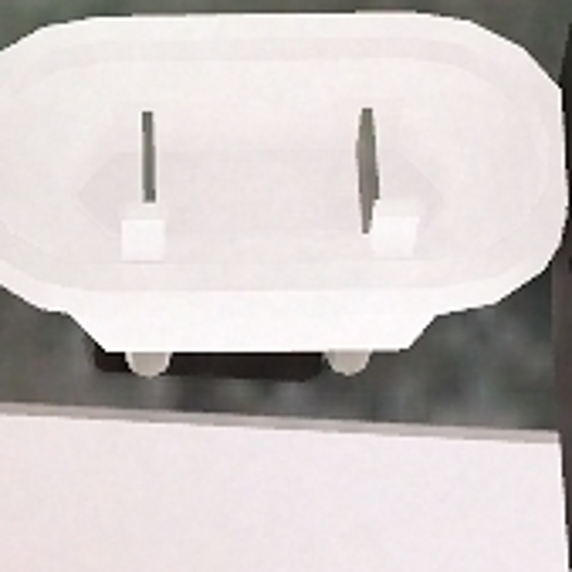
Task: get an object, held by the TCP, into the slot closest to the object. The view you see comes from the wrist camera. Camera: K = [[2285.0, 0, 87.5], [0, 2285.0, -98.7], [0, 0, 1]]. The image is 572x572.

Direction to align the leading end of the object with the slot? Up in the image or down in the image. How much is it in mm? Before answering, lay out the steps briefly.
Leading end at (247, 362), slot at (204, 345)
Gap along the axis ≈ 13.5 mm
Pushed straight in, it lands at (247, 374)
Its miss has a component of 28.4 px down in the image
Scale that way ≈ 10.7 px/mm
Offset = 28.4 / 10.7 = 2.7 mm
Final answer: 2.7 mm up
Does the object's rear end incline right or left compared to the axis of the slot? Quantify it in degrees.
2° right
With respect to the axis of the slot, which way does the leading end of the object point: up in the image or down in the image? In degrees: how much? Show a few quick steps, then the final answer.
Leading end at (247, 362)
30 mm back along its center line: (257, 204)
If it were straight, that would be at (246, 328)
The difference has a component of 127.4 px up in the image
At about 12.97 px/mm, that's 127.4 / 12.97 = 9.8 mm
Its rear end leans asin(9.8 / 30) = 19° that way, so its leading end points down in the image
Final answer: 19° down
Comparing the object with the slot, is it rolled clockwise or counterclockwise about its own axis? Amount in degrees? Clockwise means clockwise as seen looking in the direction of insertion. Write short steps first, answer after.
Across its leading end, its midline runs from (130, 363) to (365, 360)
Matched to the slot, that would run from (130, 355) to (365, 368)
So it's rolled about 4° counterclockwise
Final answer: 4° counterclockwise
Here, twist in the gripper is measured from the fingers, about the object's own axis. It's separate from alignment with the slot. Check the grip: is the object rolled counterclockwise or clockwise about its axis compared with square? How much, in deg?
4° counterclockwise
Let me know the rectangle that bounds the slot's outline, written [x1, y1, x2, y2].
[82, 310, 328, 382]
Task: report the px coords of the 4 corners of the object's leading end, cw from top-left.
(129, 342), (363, 339), (366, 381), (130, 384)
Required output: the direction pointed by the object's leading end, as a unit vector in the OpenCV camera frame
[0.03, 0.58, 0.82]
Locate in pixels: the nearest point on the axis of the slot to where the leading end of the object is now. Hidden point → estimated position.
(201, 332)
